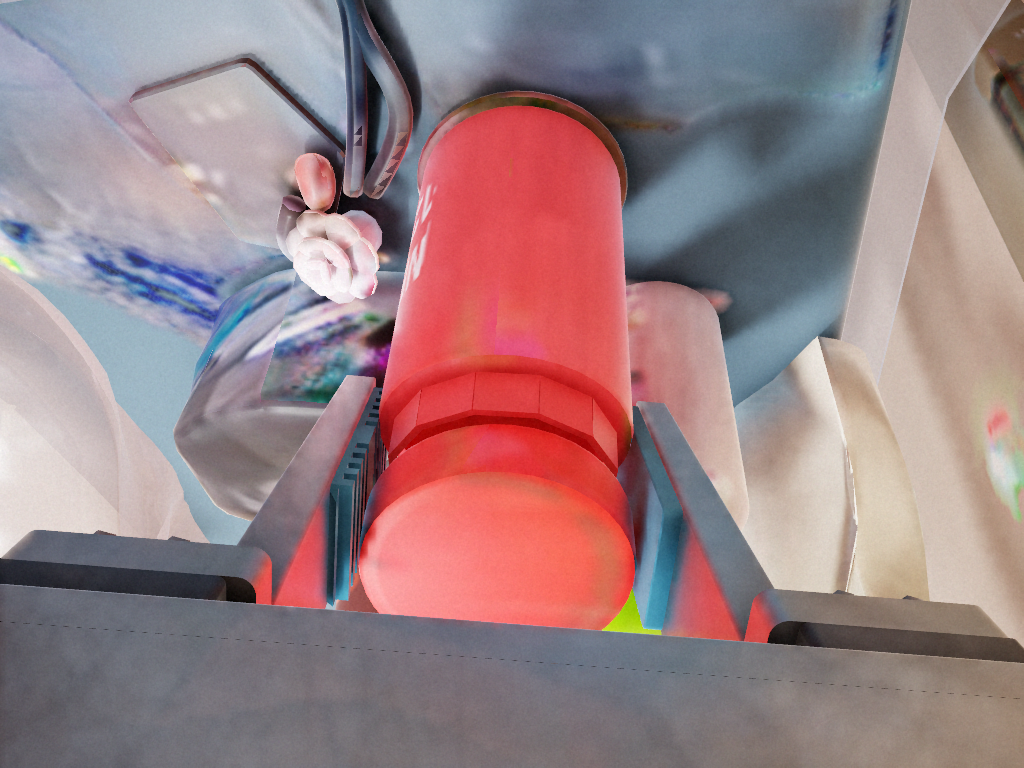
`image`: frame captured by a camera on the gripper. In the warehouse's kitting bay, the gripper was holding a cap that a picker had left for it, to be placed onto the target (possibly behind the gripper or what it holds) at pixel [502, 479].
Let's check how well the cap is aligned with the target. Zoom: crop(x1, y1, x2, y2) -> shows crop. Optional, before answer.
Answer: crop(260, 298, 730, 768)
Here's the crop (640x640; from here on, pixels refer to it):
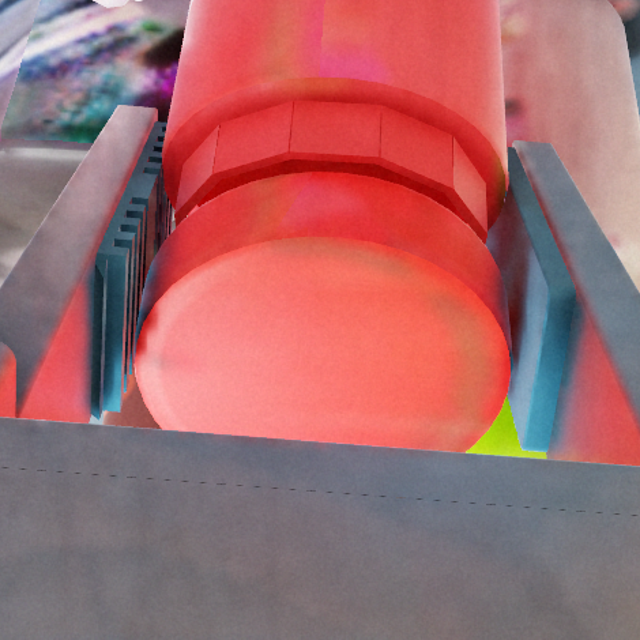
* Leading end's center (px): (325, 310)
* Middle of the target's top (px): (329, 247)
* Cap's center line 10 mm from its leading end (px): (323, 367)
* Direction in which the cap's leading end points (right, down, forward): [0.02, -0.58, 0.82]
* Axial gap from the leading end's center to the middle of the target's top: 6.5 mm
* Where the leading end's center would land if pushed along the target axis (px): (328, 268)
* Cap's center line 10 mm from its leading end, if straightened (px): (320, 380)

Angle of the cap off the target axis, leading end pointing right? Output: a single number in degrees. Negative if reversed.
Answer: -1.0

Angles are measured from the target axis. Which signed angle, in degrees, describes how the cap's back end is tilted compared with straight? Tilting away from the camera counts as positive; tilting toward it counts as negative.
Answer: -15.1°

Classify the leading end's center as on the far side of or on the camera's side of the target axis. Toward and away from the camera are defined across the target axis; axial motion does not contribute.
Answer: Far side

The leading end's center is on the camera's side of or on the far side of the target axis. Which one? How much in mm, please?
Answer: 5.0 mm to the far side
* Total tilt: 15.2°
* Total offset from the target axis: 5.0 mm
